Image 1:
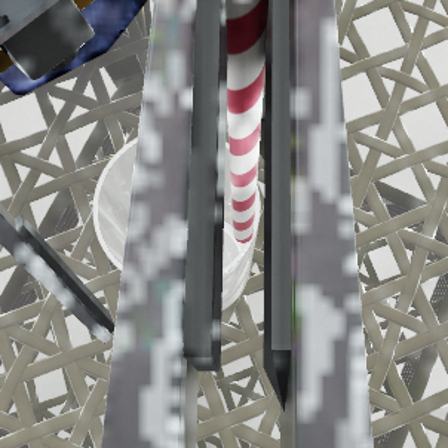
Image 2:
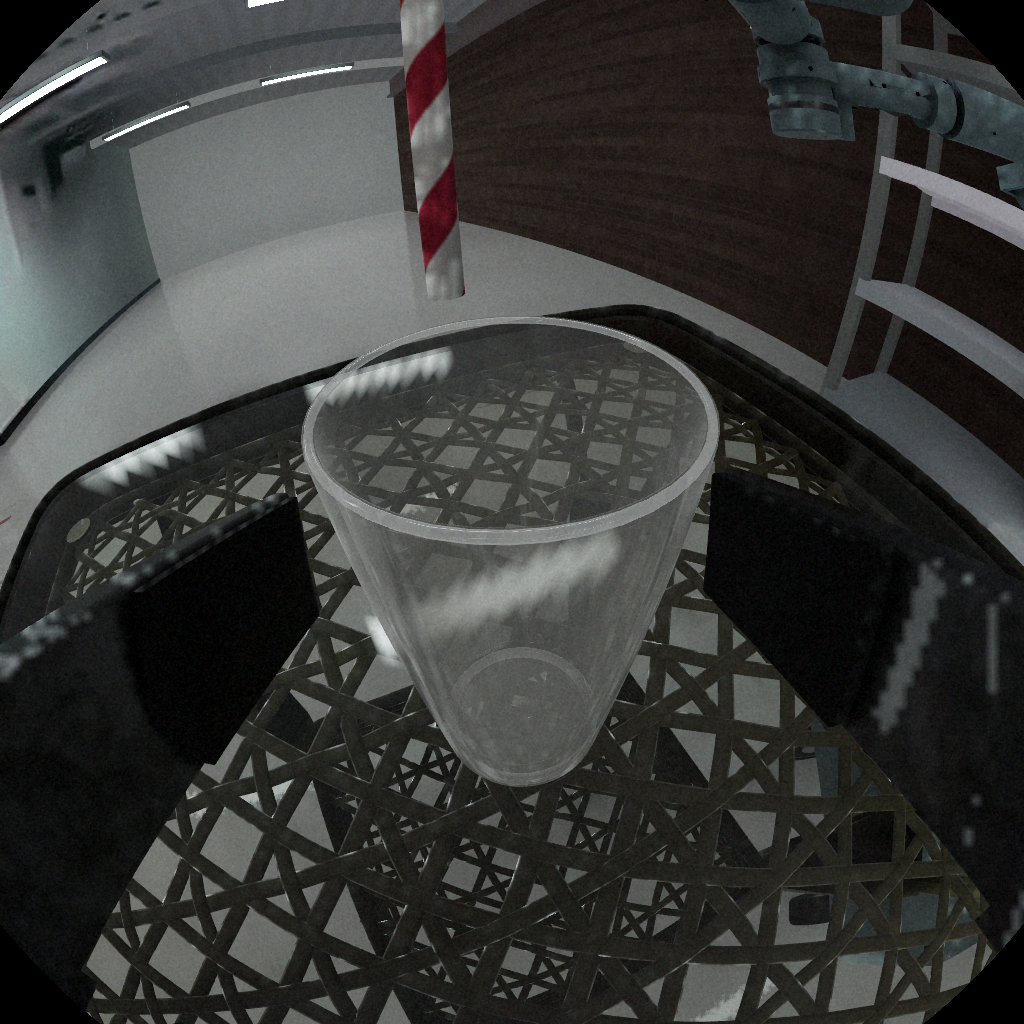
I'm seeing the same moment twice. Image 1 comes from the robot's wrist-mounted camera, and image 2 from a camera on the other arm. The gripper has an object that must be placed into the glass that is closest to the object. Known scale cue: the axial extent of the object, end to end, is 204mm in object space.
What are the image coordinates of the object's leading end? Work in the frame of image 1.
(243, 233)
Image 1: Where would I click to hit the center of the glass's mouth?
(176, 205)
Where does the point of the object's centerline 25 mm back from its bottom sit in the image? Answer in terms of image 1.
(243, 215)
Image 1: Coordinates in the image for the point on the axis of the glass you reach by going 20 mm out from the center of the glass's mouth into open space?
(170, 190)
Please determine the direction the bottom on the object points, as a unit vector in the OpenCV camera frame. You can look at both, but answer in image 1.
[0.00, 0.28, 0.96]
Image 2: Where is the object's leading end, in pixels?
(446, 295)
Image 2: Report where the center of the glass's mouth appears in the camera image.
(508, 383)
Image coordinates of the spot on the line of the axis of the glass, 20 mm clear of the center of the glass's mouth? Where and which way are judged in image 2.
(502, 239)
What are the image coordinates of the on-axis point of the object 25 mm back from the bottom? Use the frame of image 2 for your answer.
(432, 157)
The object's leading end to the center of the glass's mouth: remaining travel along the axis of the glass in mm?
6 mm
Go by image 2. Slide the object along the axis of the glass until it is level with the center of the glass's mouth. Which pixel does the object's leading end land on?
(449, 328)
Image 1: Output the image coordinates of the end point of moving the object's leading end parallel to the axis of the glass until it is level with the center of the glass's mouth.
(243, 237)
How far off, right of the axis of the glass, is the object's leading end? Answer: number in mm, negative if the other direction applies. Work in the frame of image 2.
-8
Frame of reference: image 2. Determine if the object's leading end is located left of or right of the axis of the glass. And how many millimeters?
left, 8 mm
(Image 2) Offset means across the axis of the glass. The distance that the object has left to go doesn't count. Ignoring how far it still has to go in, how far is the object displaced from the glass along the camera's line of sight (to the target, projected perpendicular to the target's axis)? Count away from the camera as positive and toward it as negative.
+24 mm
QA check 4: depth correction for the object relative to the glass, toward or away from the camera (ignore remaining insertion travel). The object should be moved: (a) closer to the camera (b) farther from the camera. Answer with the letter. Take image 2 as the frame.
a
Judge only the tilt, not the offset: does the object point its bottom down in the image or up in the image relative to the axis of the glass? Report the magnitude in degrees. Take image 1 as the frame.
down, 0.6 degrees
